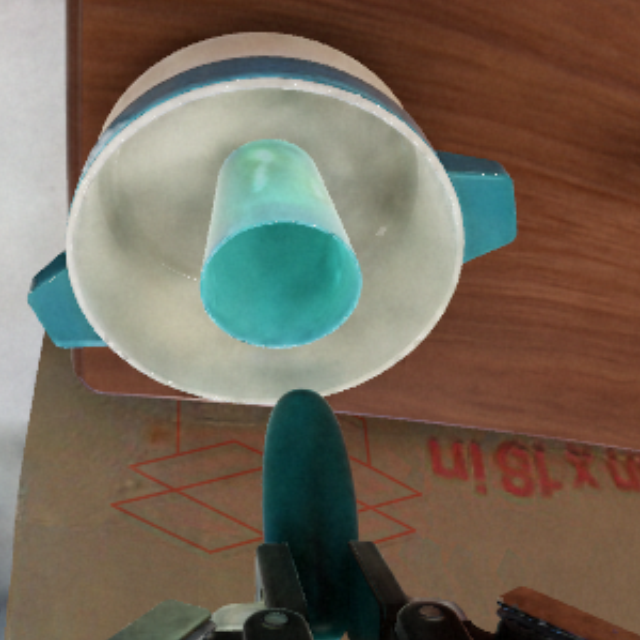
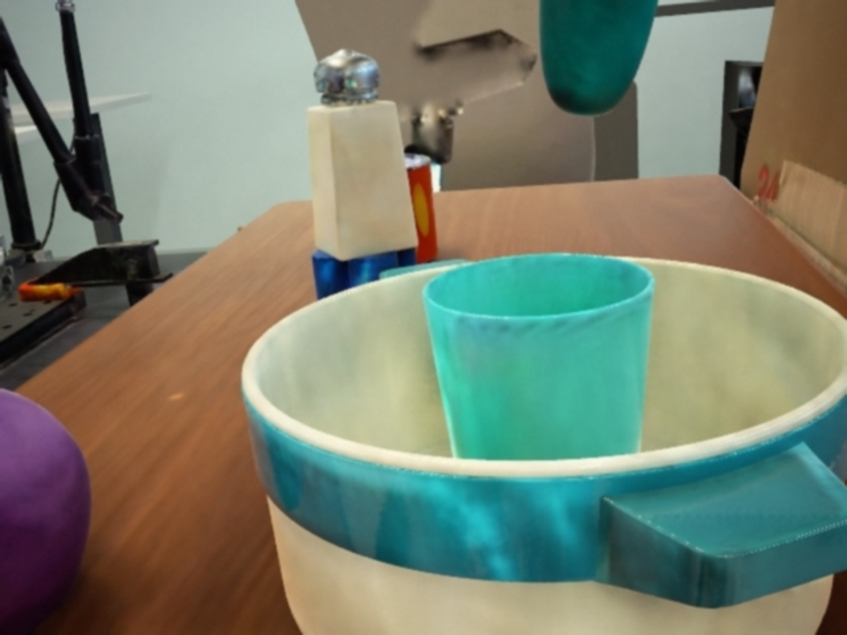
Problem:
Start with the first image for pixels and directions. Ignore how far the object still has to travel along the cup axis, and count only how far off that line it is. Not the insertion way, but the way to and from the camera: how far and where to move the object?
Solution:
12.0 mm closer to the camera
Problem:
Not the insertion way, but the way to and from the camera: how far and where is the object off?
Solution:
12.0 mm too far from the camera
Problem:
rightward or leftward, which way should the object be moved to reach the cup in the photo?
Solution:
leftward
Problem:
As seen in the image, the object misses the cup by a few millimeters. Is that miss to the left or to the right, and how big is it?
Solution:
To the right, 1.9 mm
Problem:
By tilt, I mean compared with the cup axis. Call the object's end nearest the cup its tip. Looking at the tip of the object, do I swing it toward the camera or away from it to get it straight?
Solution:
Away
